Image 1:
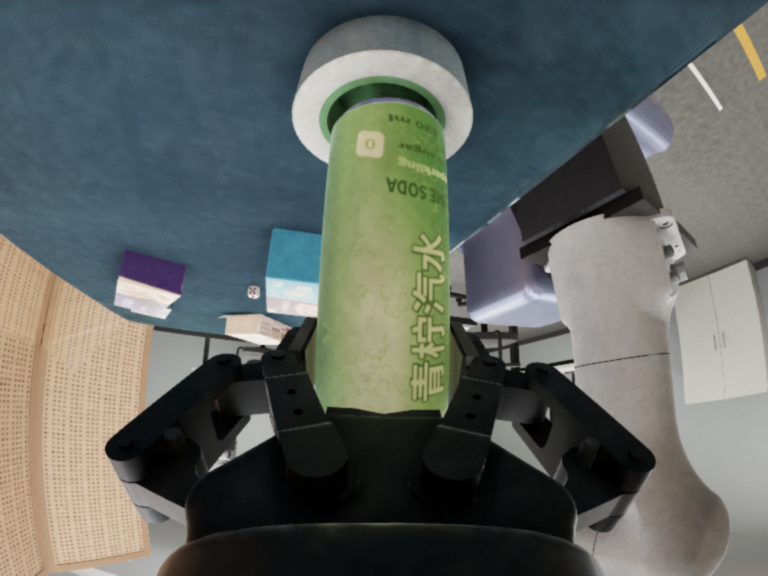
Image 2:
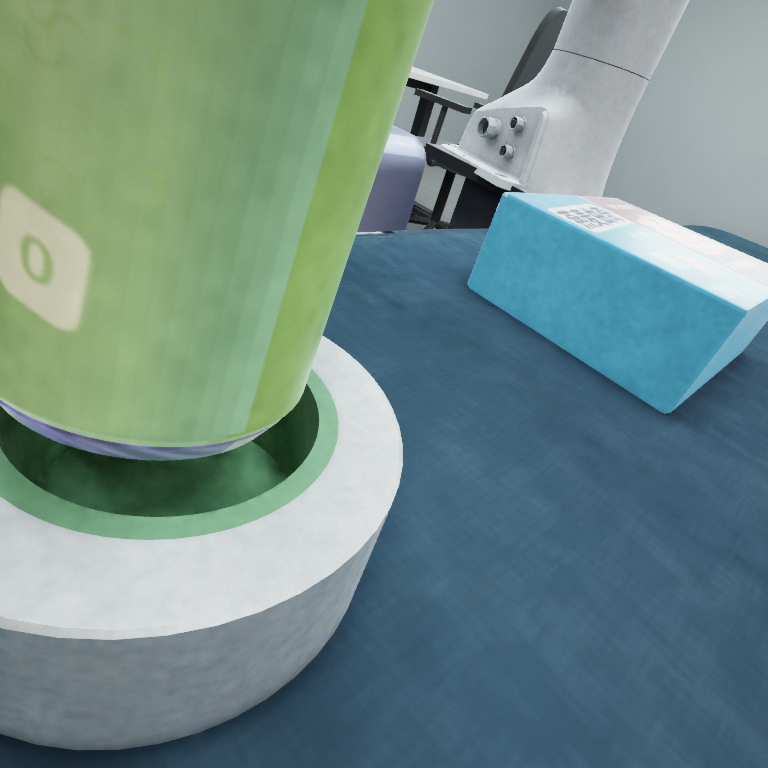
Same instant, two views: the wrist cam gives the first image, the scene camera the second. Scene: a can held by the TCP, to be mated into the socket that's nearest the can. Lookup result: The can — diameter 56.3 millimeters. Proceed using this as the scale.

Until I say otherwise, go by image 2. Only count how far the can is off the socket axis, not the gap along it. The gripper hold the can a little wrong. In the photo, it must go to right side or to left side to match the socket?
Right side
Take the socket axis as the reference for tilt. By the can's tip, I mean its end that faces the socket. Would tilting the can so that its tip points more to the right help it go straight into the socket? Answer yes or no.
yes
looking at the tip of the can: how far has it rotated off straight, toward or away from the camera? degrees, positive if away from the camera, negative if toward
-6°
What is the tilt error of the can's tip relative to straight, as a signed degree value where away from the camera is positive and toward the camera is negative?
-6°
